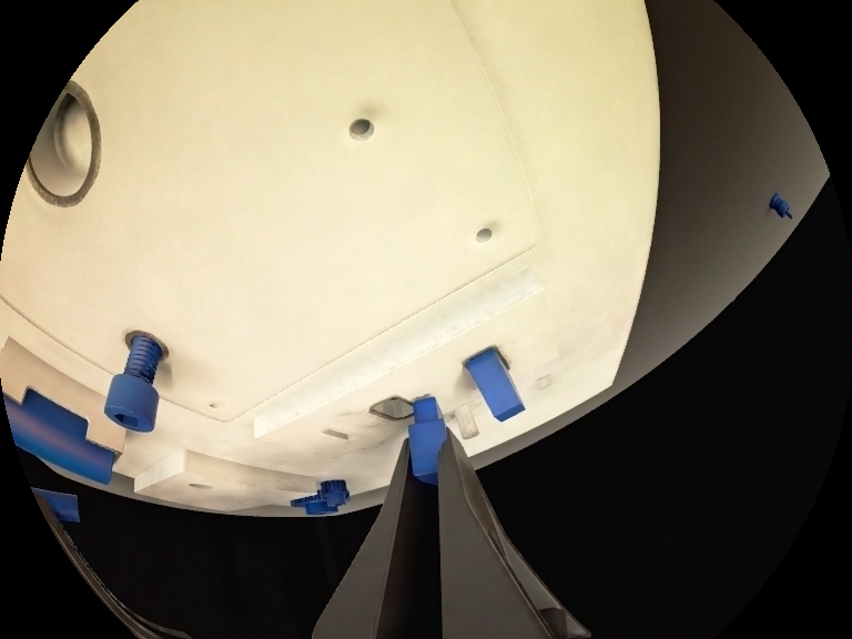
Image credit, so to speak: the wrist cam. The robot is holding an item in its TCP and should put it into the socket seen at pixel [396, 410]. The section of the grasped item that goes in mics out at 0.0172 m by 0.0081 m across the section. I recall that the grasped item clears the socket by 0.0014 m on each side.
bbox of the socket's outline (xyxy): [372, 398, 421, 418]

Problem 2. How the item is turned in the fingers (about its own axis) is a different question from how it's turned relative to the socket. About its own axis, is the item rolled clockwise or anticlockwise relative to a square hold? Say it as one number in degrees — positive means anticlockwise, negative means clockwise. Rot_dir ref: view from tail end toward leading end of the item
-16

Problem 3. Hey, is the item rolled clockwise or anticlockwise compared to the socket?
clockwise

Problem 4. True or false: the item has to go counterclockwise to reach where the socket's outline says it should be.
True.
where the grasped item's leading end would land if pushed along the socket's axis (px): (426, 401)

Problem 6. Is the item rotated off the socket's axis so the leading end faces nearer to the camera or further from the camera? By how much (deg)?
5° further

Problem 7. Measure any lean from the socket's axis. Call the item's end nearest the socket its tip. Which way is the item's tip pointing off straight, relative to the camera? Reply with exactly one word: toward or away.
away
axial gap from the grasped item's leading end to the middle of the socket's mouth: 3.1 mm
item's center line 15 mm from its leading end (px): (434, 448)
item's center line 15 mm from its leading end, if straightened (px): (440, 448)
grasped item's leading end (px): (428, 409)

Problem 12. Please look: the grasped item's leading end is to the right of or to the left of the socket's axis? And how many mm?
11.2 mm right
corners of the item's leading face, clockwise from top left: (411, 401), (434, 396), (443, 416), (422, 420)

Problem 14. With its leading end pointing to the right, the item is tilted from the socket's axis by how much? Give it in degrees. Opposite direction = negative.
7

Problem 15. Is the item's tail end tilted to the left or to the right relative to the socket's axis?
left
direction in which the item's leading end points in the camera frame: [-0.13, -0.72, 0.69]
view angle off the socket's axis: 68°

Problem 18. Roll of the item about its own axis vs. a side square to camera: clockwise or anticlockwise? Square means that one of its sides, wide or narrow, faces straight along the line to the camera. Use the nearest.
anticlockwise
